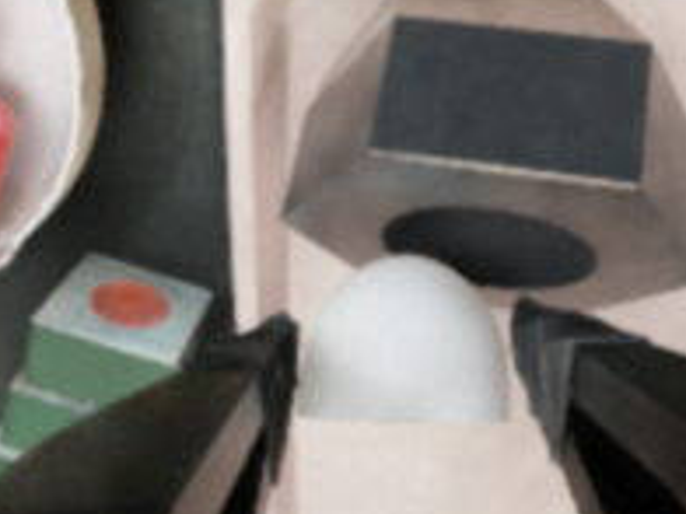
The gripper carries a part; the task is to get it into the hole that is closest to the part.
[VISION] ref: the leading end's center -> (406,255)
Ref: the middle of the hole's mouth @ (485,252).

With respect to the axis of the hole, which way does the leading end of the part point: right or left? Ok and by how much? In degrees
left, 7.8 deg
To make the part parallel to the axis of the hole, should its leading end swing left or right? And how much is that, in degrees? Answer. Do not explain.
right, 7.8 deg
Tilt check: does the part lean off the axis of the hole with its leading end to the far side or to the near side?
near side
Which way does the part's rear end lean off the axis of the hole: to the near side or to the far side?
far side
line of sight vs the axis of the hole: 69.2 deg
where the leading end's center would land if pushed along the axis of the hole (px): (410,235)
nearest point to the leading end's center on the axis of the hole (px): (483,272)
